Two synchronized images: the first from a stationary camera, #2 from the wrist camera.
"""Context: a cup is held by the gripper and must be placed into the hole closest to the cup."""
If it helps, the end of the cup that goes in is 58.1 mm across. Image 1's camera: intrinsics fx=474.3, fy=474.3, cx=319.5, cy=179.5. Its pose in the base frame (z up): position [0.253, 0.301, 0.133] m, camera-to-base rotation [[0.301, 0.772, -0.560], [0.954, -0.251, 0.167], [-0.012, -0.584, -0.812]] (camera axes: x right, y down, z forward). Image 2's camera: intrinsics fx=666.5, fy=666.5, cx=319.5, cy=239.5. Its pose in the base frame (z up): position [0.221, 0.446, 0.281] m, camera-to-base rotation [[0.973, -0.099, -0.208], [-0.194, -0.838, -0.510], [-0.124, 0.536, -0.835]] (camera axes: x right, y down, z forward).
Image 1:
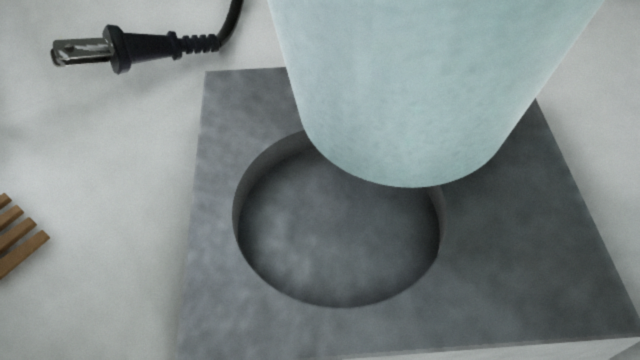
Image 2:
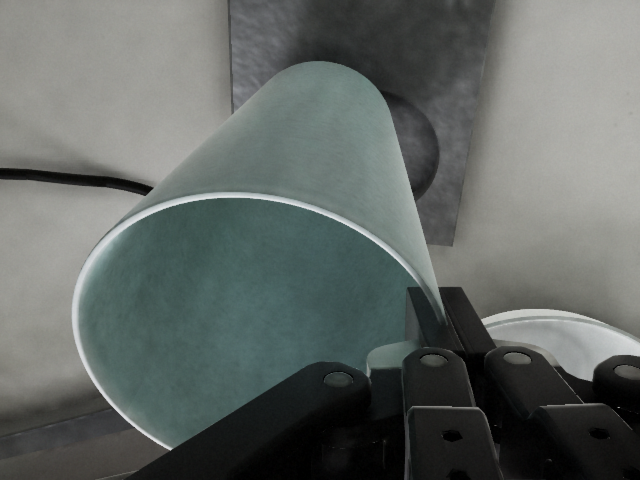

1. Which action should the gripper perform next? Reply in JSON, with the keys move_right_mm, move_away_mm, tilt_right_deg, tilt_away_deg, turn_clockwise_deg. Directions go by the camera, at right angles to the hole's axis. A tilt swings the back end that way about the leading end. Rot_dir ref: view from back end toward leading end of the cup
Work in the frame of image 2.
{"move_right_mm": 21.2, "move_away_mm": 15.8, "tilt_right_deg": -1, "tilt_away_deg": -1, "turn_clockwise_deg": 0}
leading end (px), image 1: [401, 107]
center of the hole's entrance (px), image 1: [338, 204]
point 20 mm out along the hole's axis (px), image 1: [340, 160]
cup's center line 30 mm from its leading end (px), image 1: [417, 12]
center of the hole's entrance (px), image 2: [368, 156]
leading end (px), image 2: [321, 129]
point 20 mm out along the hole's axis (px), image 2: [365, 178]
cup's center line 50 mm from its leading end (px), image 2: [304, 191]
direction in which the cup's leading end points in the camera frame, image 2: [0.12, -0.55, 0.83]
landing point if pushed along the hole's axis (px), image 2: [326, 112]
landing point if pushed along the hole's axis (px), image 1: [393, 148]
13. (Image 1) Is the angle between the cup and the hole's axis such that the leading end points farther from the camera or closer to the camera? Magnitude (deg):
farther, 1°
